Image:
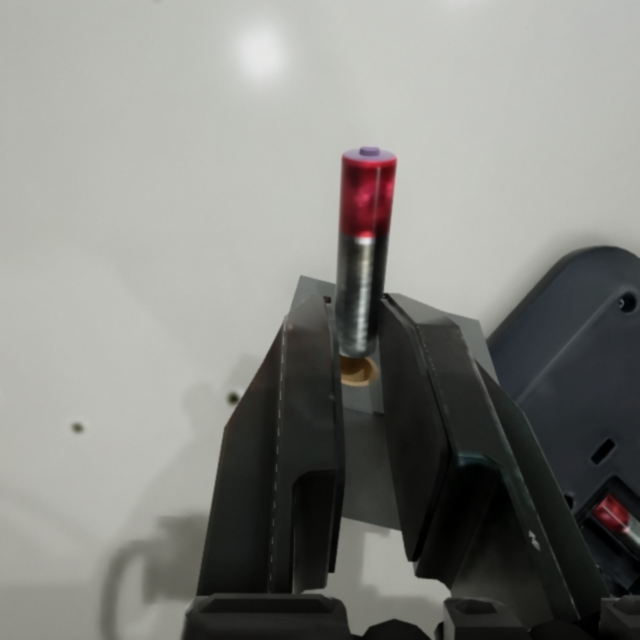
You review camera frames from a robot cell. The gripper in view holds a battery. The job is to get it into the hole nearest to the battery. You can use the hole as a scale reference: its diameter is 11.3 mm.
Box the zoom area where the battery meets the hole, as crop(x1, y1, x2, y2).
crop(230, 190, 460, 420)
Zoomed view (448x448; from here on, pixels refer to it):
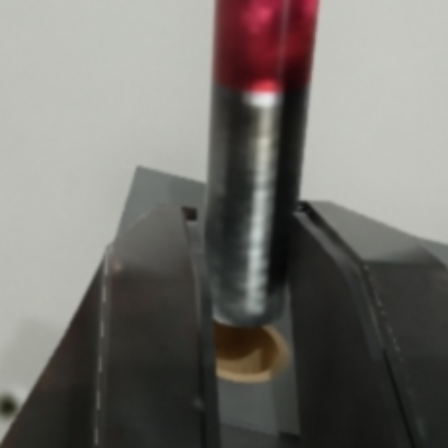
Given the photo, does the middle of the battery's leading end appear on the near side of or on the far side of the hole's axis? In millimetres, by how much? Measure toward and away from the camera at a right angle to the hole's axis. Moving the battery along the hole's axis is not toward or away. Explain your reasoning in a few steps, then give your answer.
Leading end at (244, 306), hole at (233, 342)
Gap along the axis ≈ 4.3 mm
Pushed straight in, it lands at (235, 334)
Its miss has a component of 8.1 px to the far side
Scale that way ≈ 4.95 px/mm
Offset = 8.1 / 4.95 = 1.6 mm
Answer: Far side, 1.6 mm
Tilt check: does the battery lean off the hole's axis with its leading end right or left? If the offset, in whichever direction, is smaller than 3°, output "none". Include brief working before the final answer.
Leading end at (244, 306)
30 mm back along its center line: (261, 64)
If it were straight, that would be at (321, 73)
The difference has a component of 59.9 px left
At about 9.89 px/mm, that's 59.9 / 9.89 = 6.1 mm
Its rear end leans asin(6.1 / 30) = 12° that way, so its leading end points right
Answer: Right
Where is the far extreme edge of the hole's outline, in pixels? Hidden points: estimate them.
(241, 316)
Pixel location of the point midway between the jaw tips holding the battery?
(250, 220)
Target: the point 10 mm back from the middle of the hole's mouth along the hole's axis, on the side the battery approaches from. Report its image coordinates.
(255, 275)
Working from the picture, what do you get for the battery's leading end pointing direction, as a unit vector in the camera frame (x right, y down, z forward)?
[-0.02, 0.85, 0.53]
